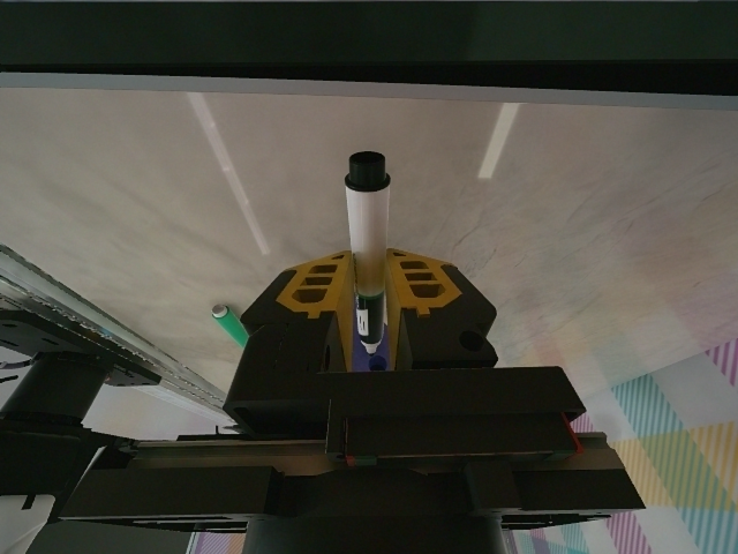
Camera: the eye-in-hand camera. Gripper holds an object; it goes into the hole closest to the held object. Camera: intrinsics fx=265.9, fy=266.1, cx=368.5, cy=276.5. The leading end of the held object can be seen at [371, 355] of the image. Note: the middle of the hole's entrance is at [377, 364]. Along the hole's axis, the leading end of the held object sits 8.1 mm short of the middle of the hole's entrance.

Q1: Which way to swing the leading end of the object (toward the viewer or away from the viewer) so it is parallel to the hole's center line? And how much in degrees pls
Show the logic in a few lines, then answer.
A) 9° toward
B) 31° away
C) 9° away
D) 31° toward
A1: If it were straight, the object would be seen about 21° from end-on
It's seen about 30° from end-on
Its rear end leans 30 - 21 = 9° away from the viewer, so its leading end points toward the viewer
Answer: C

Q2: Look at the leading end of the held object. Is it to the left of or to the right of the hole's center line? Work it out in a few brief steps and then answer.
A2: Leading end at [371, 355], hole at [377, 364]
Gap along the axis ≈ 8.1 mm
Pushed straight in, it lands at [371, 359]
Its miss has a component of 6.6 px to the left
Scale that way ≈ 1.4 px/mm
Offset = 6.6 / 1.4 = 4.7 mm
Answer: left

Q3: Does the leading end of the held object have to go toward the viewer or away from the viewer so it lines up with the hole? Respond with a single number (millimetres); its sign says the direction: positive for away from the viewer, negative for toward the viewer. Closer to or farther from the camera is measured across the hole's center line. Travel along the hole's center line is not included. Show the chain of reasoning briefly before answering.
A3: Leading end at [371, 355], hole at [377, 364]
Gap along the axis ≈ 8.1 mm
Pushed straight in, it lands at [371, 359]
Its miss has a component of 4.5 px away from the viewer
Scale that way ≈ 1.38 px/mm
Offset = 4.5 / 1.38 = 3.3 mm
Answer: -3.3

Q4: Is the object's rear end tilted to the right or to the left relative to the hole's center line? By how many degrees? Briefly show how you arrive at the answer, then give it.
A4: Leading end at [371, 355]
50 mm back along its center line: [370, 309]
If it were straight, that would be at [372, 320]
The difference has a component of 2.4 px to the left
At about 1.8 px/mm, that's 2.4 / 1.8 = 1.3 mm
Its rear end leans asin(1.3 / 50) = 1° that way, so its leading end points to the right
Answer: left, 1°

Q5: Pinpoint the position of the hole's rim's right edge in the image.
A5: [387, 365]

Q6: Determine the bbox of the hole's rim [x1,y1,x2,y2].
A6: [368, 355, 387, 373]

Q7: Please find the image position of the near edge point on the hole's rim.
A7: [377, 373]

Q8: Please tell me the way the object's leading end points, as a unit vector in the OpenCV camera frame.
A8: [0.02, 0.72, 0.69]

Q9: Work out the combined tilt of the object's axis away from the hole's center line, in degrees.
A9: 8°
